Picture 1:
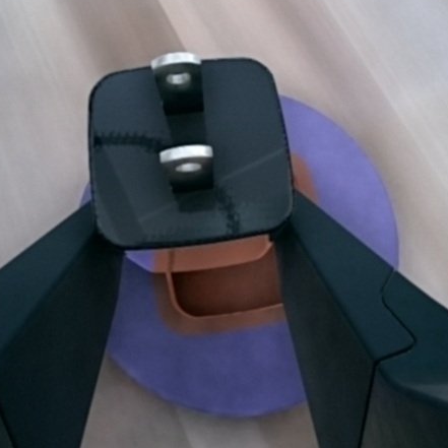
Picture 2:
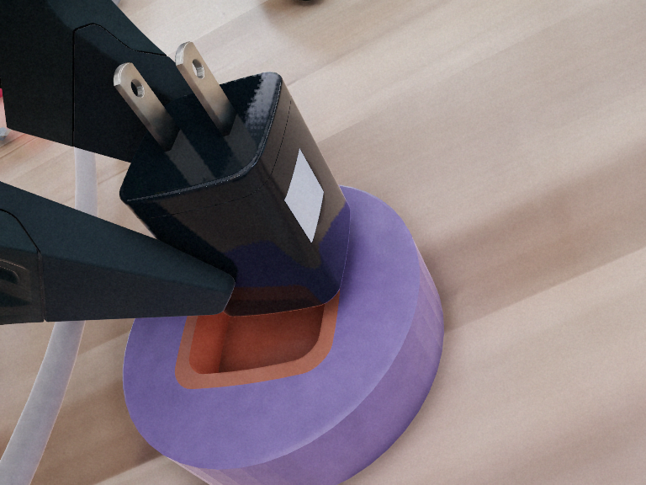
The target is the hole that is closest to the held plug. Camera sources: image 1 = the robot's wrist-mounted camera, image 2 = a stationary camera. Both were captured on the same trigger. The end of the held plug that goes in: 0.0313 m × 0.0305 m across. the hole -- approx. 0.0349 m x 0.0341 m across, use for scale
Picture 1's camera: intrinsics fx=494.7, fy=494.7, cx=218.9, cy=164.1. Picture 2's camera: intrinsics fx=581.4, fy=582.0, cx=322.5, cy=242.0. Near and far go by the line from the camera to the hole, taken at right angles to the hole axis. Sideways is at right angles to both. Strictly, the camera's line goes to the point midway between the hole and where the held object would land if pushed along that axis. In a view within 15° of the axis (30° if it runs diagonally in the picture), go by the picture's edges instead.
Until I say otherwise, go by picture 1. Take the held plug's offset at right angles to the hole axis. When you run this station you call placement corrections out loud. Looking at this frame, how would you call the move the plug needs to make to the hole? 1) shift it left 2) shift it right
2
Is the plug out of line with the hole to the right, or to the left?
left
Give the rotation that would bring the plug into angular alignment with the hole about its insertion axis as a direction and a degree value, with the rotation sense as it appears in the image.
anticlockwise 2 deg
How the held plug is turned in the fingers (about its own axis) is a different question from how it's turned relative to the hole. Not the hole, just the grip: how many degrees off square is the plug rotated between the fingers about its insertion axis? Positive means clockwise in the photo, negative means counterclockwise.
-5°
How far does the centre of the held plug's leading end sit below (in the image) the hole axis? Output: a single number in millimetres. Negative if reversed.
-7.4
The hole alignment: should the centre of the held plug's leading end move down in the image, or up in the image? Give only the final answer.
Down
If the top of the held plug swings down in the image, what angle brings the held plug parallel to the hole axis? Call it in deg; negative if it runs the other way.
1
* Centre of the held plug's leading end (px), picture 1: (198, 201)
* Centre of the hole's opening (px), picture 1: (236, 237)
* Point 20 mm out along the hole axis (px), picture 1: (239, 223)
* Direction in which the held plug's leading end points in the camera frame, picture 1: [0.00, 0.29, 0.96]
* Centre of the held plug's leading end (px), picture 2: (287, 257)
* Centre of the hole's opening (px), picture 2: (259, 302)
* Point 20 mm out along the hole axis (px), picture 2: (214, 249)
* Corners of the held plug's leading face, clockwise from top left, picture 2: (244, 218), (356, 196), (341, 307), (214, 322)
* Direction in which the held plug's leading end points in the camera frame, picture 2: [0.38, 0.63, 0.68]
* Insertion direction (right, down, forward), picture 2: [0.40, 0.62, 0.67]
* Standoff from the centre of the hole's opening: 4.9 mm
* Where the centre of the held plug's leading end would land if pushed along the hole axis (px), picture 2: (296, 270)
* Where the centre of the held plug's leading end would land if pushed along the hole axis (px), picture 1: (199, 205)
